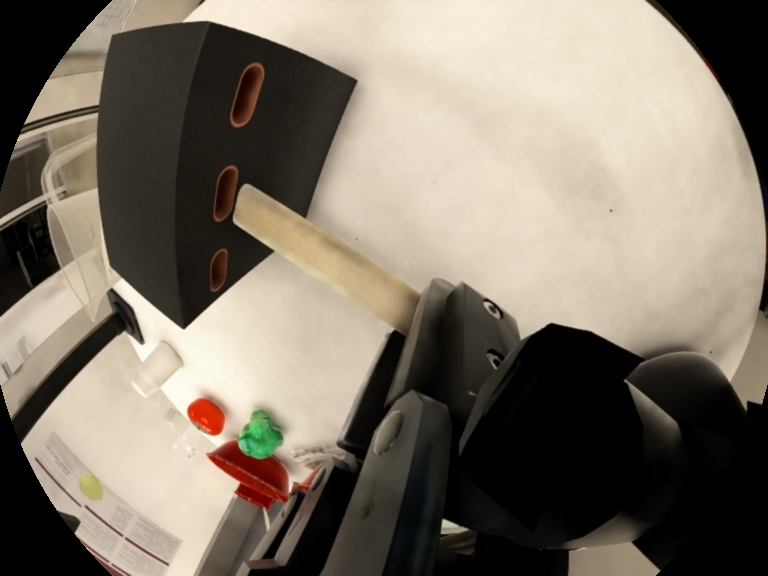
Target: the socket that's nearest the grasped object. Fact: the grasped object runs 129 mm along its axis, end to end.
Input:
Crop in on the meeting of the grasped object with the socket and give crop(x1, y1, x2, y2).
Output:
crop(180, 140, 390, 350)
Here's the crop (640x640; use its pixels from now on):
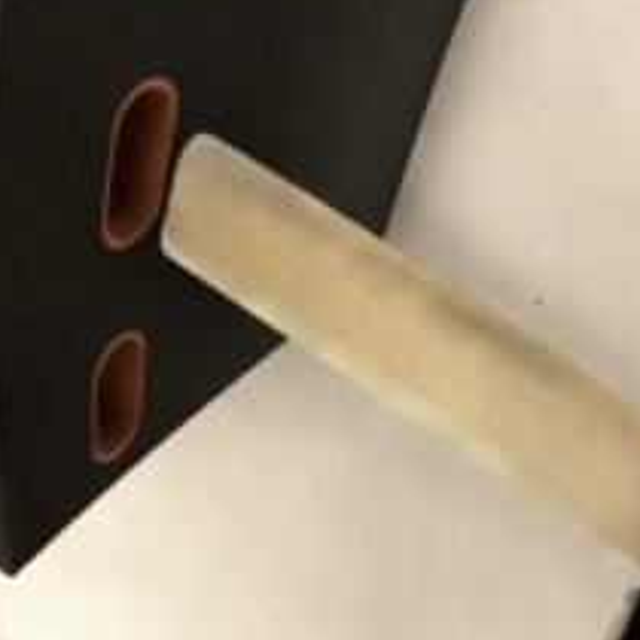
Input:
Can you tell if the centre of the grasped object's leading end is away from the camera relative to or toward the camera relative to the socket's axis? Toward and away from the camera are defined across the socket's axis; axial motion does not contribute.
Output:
away
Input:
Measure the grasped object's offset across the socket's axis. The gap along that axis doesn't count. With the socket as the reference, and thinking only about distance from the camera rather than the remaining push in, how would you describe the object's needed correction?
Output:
Closer to the camera
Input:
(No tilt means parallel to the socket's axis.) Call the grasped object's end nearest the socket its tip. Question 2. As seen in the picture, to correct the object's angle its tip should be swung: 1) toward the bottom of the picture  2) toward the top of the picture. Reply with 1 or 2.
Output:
1
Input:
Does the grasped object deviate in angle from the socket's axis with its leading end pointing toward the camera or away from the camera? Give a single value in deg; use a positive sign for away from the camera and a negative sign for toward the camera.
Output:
0
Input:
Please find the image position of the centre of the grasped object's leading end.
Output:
(181, 191)
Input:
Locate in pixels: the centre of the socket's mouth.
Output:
(139, 165)
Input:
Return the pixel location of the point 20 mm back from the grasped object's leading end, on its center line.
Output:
(342, 298)
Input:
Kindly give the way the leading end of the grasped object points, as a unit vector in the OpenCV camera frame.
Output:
[-0.84, -0.54, -0.05]
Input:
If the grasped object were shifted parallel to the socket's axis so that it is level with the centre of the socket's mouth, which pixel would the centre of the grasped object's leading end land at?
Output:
(156, 179)
